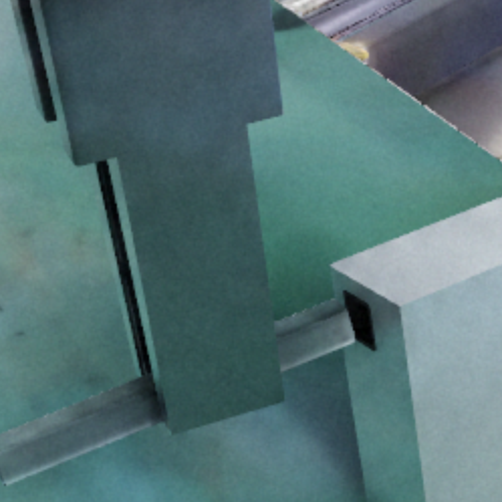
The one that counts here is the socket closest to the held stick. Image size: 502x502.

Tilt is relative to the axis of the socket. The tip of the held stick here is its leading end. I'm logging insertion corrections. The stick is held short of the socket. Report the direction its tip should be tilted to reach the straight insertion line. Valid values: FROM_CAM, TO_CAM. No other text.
FROM_CAM
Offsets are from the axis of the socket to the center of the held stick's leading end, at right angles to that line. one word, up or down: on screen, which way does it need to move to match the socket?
down
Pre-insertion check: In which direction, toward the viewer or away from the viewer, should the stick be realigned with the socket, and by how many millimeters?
Toward the viewer, 1.7 mm
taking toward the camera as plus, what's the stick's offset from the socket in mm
-1.7 mm
